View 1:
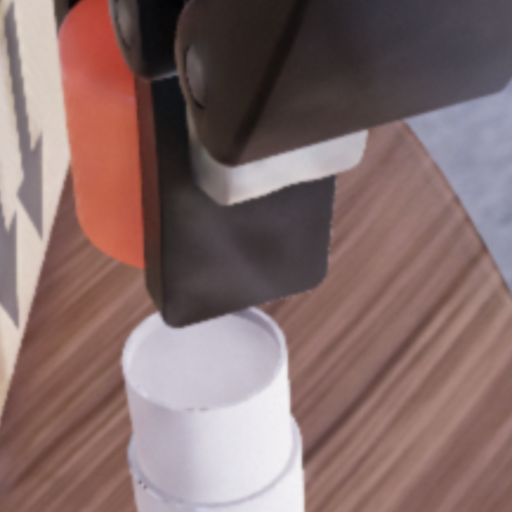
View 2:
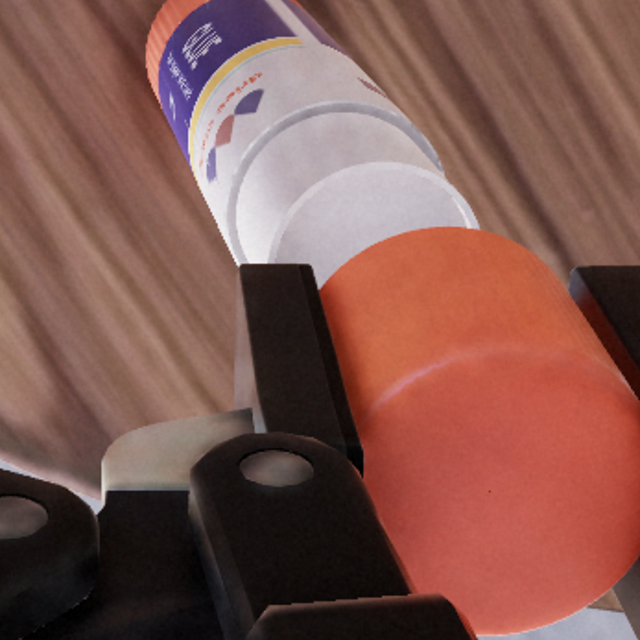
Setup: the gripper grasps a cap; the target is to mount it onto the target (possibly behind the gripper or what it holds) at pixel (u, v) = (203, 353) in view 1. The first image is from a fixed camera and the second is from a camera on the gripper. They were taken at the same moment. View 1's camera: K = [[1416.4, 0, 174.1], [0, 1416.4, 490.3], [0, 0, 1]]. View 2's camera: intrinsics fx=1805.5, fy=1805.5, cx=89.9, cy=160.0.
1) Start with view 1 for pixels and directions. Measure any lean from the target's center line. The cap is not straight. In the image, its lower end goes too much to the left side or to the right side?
left
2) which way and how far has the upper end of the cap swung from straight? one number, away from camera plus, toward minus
-4°
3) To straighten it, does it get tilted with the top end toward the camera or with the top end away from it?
Top away
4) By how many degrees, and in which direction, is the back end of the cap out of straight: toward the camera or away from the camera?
4°, toward the camera
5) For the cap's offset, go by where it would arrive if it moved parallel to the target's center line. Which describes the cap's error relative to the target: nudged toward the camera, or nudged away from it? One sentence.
It's nudged toward the camera.
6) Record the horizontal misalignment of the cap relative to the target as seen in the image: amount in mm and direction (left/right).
0.8 mm left
